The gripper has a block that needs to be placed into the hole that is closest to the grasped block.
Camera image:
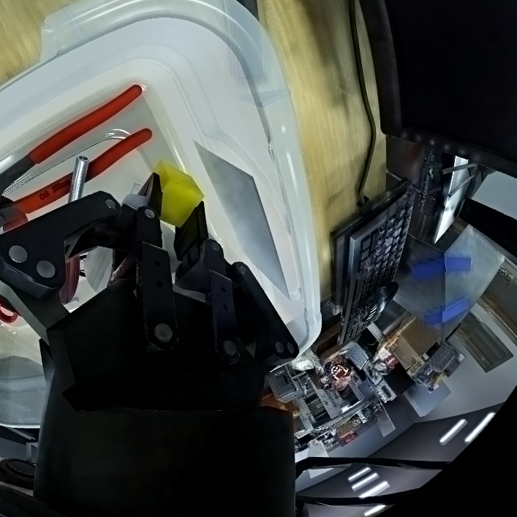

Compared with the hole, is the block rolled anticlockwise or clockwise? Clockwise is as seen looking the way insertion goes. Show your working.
Across its leading end, its midline runs from (142, 202) to (175, 216)
Matched to the hole, that would run from (142, 200) to (175, 217)
So it's rolled about 7° anticlockwise
Answer: anticlockwise
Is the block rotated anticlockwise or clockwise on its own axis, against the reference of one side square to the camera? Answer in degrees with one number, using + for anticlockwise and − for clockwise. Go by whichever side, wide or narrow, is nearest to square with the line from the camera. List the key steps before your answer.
Across its leading end, its midline runs from (142, 202) to (175, 216)
Square to the camera, that would run from (143, 197) to (175, 221)
So it's rolled about 29° anticlockwise
Answer: +29
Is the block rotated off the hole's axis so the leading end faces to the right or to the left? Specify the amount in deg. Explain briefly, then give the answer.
Leading end at (159, 209)
20 mm back along its center line: (177, 184)
If it were straight, that would be at (174, 183)
The difference has a component of 3.6 px to the right
At about 1.68 px/mm, that's 3.6 / 1.68 = 2.1 mm
Its back end leans asin(2.1 / 20) = 6° that way, so its leading end points to the left
Answer: left, 6°
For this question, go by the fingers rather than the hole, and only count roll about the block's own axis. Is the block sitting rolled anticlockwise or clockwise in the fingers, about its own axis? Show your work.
Across its leading end, its midline runs from (142, 202) to (175, 216)
Square in the fingers, that would run from (142, 200) to (176, 218)
So it's rolled about 11° anticlockwise
Answer: anticlockwise
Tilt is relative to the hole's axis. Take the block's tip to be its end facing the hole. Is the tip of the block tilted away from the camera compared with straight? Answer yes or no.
no
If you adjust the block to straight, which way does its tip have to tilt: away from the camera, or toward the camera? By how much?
Away from the camera, 3 degrees
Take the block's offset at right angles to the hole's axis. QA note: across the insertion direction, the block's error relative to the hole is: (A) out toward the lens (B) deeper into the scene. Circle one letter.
B
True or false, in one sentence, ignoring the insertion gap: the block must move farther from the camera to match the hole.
False, it must not move farther from the camera.
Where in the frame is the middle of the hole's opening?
(145, 237)
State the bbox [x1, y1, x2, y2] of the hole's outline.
[126, 219, 167, 257]
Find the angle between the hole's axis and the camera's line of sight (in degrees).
58°
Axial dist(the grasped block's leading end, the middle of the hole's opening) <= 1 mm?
no
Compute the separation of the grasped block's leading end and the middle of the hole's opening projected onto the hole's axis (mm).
18.1 mm
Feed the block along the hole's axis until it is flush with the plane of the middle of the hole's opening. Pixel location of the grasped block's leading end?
(147, 231)
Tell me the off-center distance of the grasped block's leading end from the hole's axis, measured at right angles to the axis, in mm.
7.6 mm
